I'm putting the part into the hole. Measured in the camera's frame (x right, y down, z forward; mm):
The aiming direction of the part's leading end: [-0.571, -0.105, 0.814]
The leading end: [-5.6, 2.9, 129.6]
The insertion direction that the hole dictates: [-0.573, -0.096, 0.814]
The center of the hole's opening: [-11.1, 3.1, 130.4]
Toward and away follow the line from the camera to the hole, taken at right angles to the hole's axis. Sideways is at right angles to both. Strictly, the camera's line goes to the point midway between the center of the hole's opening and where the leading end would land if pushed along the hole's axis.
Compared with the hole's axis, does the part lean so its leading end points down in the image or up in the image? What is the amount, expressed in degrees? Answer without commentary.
up, 0.5 degrees
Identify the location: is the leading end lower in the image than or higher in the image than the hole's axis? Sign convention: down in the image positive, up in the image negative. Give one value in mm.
-1.4
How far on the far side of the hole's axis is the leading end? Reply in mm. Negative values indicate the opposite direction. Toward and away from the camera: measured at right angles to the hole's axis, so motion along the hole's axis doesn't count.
+3.8
